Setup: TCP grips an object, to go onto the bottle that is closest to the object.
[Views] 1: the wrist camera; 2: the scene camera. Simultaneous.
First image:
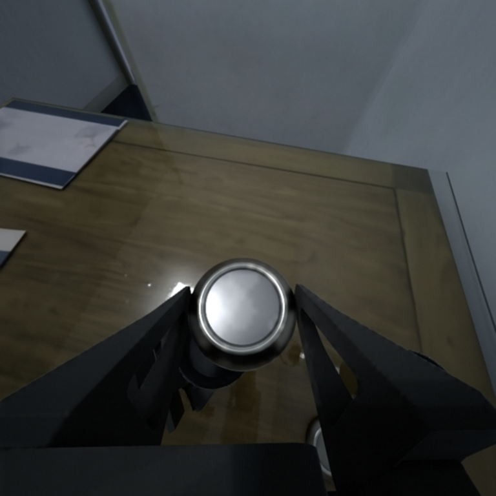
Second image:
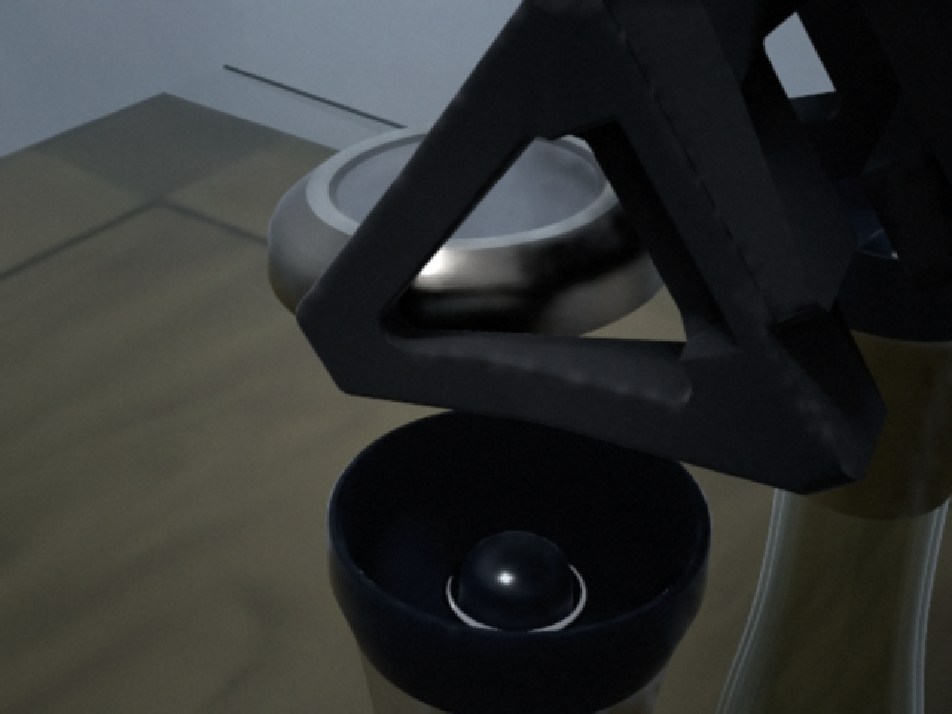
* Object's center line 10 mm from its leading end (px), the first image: (242, 304)
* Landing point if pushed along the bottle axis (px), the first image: (243, 313)
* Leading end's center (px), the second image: (471, 255)
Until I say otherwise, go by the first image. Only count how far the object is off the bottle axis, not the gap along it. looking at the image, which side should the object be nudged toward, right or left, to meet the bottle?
left
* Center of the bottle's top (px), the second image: (519, 508)
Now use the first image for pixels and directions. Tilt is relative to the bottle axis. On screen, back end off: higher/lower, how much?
Higher, 4°
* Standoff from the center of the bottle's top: 30 mm
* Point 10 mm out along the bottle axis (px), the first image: (212, 339)
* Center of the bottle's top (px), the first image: (214, 338)
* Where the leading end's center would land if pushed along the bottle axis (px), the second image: (468, 415)
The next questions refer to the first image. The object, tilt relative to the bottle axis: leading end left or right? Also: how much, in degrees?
0°
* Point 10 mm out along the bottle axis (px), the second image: (521, 455)
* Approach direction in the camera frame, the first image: [-0.01, 0.44, 0.90]
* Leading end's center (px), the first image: (242, 308)
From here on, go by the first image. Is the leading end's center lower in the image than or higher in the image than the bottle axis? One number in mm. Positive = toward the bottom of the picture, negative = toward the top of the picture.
-17
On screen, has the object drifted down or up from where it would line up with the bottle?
Up
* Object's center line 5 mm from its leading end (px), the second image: (470, 226)
